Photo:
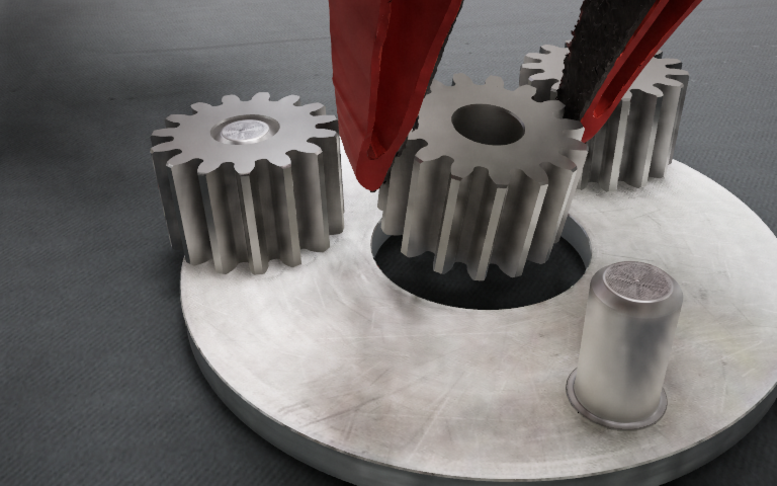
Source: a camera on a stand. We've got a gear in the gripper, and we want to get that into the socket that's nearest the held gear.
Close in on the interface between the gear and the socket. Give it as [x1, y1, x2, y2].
[310, 0, 710, 400]
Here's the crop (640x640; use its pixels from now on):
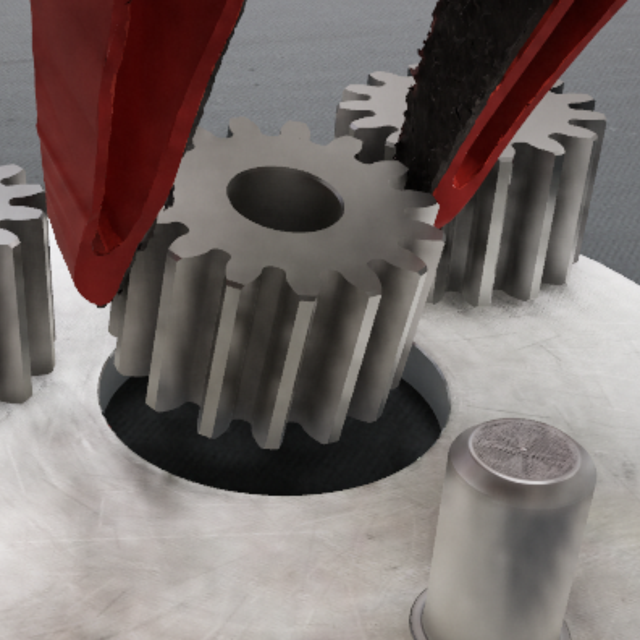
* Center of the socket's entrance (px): (271, 385)
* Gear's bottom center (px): (253, 347)
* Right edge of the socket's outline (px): (449, 393)
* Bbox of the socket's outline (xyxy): [98, 300, 448, 493]
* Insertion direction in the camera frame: [0.02, 0.83, 0.56]
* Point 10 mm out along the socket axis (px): (274, 326)
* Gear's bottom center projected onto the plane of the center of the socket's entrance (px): (252, 379)
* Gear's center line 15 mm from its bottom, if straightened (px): (257, 255)
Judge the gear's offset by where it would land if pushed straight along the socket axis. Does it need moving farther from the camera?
No.
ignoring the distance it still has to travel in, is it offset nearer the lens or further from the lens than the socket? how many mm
further from the lens, 1 mm
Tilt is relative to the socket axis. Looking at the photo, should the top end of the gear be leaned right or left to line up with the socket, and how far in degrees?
Left, 8°
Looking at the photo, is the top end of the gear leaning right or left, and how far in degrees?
Right, 8°
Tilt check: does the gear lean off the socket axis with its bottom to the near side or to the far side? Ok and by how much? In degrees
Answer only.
7° to the far side
